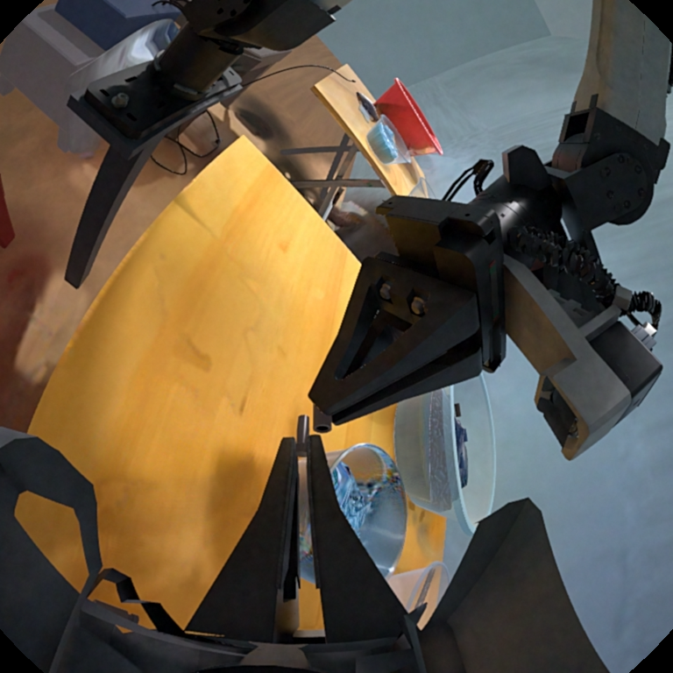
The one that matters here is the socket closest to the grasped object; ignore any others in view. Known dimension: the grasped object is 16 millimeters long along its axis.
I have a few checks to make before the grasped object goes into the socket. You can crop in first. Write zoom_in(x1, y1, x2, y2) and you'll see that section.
zoom_in(240, 370, 360, 490)
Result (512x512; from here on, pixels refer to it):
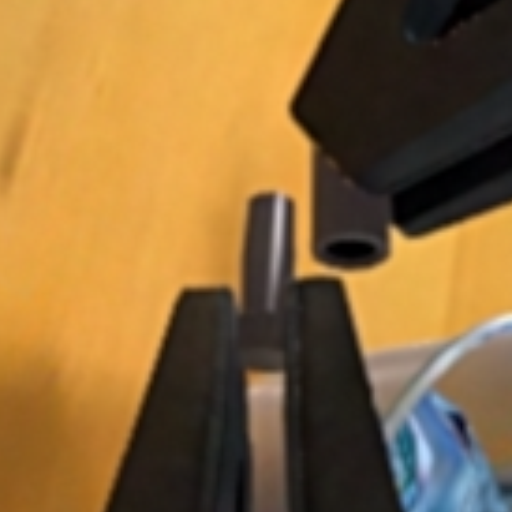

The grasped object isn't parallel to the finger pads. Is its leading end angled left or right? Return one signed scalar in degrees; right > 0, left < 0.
3

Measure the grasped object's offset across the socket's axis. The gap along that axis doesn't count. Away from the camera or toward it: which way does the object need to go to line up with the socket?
away

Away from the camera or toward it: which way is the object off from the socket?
toward

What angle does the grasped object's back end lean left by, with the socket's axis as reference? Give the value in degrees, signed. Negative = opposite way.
0
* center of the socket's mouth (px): (351, 253)
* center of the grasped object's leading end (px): (271, 202)
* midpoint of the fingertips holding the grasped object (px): (264, 309)
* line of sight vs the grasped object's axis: 63 deg
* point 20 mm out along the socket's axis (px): (349, 429)
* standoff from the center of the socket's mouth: 3.2 mm
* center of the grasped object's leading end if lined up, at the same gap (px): (350, 279)
